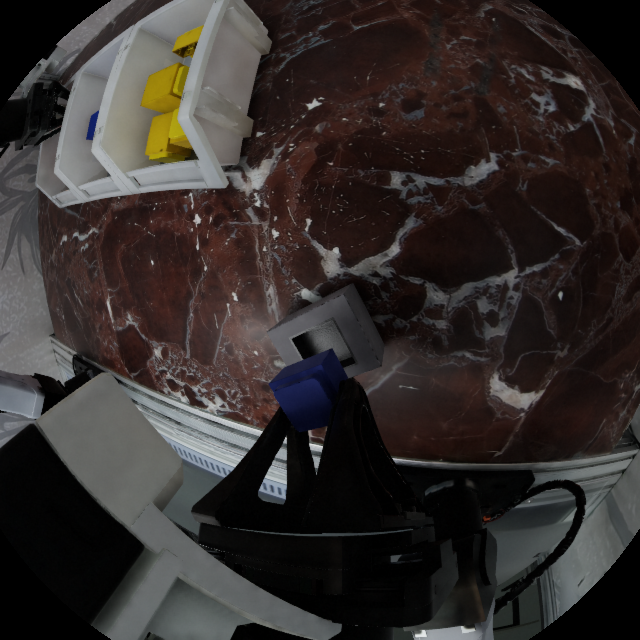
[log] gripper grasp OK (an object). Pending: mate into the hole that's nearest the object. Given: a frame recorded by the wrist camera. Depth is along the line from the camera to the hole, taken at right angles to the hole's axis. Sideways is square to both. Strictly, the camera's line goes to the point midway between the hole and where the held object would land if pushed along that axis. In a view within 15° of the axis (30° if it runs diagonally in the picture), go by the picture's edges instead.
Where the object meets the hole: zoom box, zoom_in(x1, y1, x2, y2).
zoom_in(240, 250, 420, 430)
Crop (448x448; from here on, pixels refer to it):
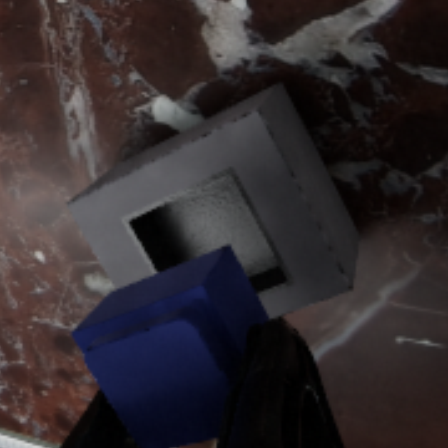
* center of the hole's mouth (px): (206, 251)
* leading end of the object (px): (201, 331)
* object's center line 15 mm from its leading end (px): (179, 367)
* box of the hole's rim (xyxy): [127, 173, 288, 319]
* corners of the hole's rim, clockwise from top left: (127, 221), (230, 173), (288, 281), (185, 319)
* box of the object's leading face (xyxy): [108, 243, 297, 404]
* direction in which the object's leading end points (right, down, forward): [0.29, -0.28, 0.91]
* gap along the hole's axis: 37.0 mm
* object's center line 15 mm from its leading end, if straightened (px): (180, 369)
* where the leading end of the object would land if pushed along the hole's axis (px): (239, 259)
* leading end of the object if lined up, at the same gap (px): (161, 320)
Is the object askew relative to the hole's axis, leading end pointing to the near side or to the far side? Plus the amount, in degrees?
far side, 1°
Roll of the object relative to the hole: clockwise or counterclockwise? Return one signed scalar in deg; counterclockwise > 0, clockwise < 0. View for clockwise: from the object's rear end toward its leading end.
0
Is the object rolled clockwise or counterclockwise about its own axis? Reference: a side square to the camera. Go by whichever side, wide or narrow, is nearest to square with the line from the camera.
clockwise
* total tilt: 2°
